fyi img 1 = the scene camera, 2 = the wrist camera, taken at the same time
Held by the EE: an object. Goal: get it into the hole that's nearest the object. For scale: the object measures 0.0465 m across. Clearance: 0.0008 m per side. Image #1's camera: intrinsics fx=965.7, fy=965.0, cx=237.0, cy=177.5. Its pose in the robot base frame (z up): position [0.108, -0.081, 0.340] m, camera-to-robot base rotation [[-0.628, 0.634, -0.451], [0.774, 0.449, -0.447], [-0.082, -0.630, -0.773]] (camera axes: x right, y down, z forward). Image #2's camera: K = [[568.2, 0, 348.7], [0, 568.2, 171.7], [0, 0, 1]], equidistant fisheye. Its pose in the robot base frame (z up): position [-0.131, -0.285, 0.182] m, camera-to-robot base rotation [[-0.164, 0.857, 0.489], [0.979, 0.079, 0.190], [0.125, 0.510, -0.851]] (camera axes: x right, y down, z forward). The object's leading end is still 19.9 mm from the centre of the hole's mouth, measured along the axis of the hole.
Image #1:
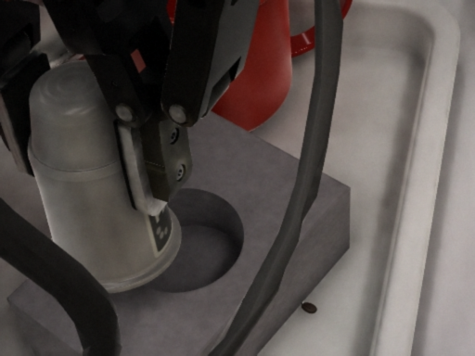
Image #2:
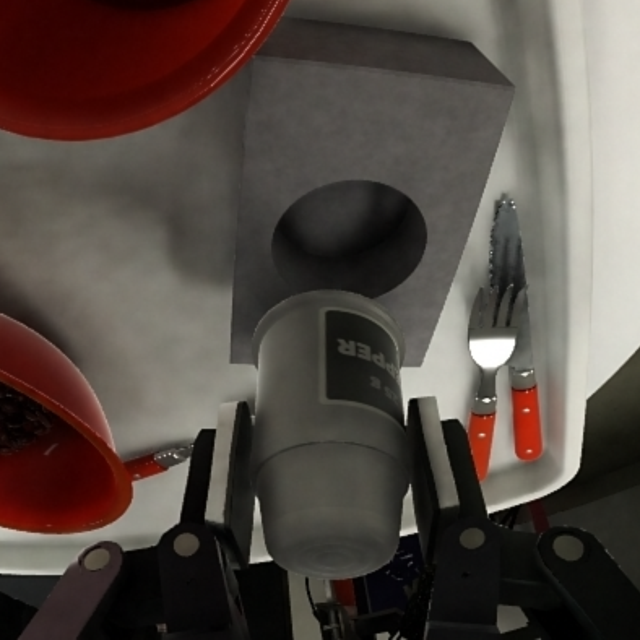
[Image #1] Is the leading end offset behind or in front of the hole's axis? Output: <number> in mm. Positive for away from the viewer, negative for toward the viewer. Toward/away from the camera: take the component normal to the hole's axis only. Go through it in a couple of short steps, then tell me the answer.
Image #1: leading end at [116, 244], hole at [180, 238]
Image #2: leading end at [328, 349], hole at [350, 247]
Let g be the gap along the axis, d the offset away from image #1's camera, and s the offset to the right in image #1
s ≈ -22.9 mm
In image #1 it looks 2.7 mm out along the axis: 0.59 g + 0.8 d + 0.04 s = 2.7
In image #2 it looks 29.3 mm out along the axis: 0.63 g - 0.63 d - 0.45 s = 29.3
Solving: g = 20.0 mm, d = -10.2 mm
Final answer: -10.2
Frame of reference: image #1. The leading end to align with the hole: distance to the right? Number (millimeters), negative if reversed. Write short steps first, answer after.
Leading end at [116, 244], hole at [180, 238]
Gap along the axis ≈ 19.9 mm
Pushed straight in, it lands at [126, 275]
Its miss has a component of 62.1 px to the left
Scale that way ≈ 2.71 px/mm
Offset = 62.1 / 2.71 = 22.9 mm
Final answer: +22.9
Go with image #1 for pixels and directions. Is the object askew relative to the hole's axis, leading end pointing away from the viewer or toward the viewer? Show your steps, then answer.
If it were straight, the object would be seen about 37° from end-on
It's seen about 45° from end-on
Its back end leans 45 - 37 = 8° away from the viewer, so its leading end points toward the viewer
Final answer: toward
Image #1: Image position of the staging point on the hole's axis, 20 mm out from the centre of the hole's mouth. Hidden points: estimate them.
[173, 206]
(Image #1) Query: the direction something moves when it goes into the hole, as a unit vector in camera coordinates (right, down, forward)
[0.08, 0.63, 0.77]
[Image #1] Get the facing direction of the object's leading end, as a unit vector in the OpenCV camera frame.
[0.10, 0.74, 0.67]
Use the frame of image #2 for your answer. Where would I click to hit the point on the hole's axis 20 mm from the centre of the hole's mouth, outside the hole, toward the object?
[359, 291]
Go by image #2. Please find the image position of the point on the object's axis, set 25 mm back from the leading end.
[329, 409]
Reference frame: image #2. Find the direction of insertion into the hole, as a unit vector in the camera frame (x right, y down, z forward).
[-0.12, -0.51, 0.85]
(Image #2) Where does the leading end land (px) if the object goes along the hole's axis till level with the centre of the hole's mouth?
[322, 304]
